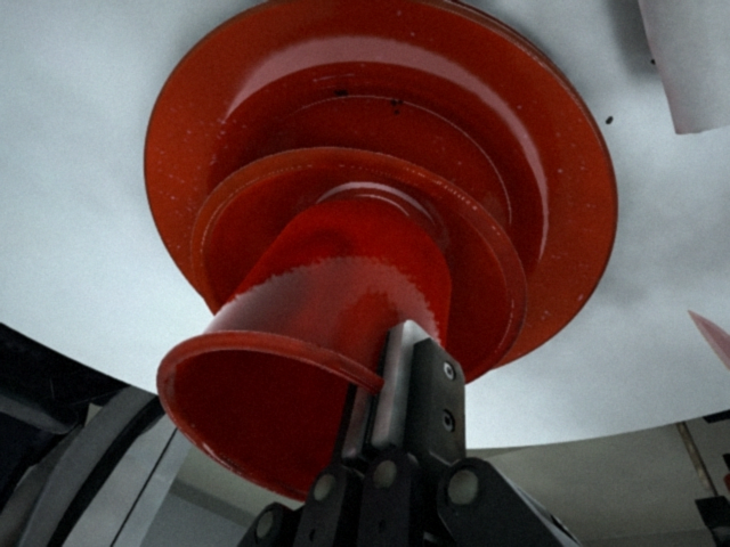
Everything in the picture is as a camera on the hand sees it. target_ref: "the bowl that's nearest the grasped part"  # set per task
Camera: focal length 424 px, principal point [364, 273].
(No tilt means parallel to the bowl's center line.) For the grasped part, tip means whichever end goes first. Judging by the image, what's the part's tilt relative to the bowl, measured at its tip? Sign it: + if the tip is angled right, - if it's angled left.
4.0°
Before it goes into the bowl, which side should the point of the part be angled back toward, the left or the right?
It should be angled back toward the left.
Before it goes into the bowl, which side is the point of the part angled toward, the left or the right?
It's angled toward the right.
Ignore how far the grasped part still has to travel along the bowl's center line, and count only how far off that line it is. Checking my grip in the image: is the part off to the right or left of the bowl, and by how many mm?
Right, 2 mm
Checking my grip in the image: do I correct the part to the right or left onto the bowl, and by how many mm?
Left, 2 mm
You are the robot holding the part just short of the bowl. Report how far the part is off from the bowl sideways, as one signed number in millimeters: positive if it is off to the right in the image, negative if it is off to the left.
+2 mm
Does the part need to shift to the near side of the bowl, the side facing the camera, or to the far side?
far
